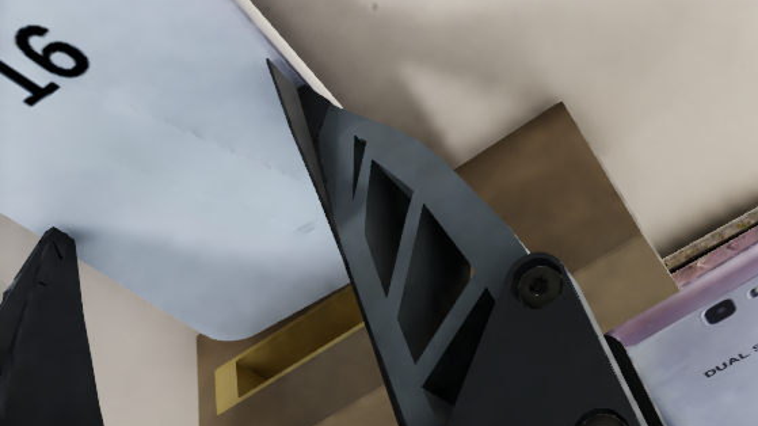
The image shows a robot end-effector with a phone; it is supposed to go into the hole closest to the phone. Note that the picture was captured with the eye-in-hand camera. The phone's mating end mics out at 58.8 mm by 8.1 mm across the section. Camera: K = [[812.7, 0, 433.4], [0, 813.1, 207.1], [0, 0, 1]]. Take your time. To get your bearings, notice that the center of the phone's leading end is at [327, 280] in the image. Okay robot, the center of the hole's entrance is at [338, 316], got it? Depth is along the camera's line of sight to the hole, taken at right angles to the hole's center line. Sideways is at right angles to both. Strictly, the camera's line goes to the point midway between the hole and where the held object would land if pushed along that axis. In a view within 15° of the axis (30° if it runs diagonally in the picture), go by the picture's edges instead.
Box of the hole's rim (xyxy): [235, 231, 454, 398]
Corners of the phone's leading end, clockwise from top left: [237, 316], [416, 216], [425, 242], [240, 343]
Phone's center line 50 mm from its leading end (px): [186, 165]
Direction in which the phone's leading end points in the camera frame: [0.44, 0.50, 0.75]
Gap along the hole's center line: 5.3 mm
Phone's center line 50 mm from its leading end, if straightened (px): [171, 158]
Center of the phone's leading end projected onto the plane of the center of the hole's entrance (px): [341, 291]
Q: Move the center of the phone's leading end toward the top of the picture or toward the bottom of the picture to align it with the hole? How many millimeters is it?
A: Down, 5.0 mm
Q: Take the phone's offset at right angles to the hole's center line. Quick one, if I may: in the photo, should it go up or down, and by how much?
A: Down, 5.0 mm
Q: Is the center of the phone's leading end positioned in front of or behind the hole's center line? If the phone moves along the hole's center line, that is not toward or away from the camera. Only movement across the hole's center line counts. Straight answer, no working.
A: Behind
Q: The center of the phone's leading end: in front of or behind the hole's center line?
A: Behind
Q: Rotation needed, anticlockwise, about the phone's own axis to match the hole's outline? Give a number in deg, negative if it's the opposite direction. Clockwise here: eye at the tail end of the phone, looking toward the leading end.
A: 1
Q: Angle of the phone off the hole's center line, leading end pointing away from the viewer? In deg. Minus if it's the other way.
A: 7
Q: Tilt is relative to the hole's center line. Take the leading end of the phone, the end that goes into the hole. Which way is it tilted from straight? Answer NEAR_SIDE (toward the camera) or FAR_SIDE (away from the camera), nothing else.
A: FAR_SIDE
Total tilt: 7°
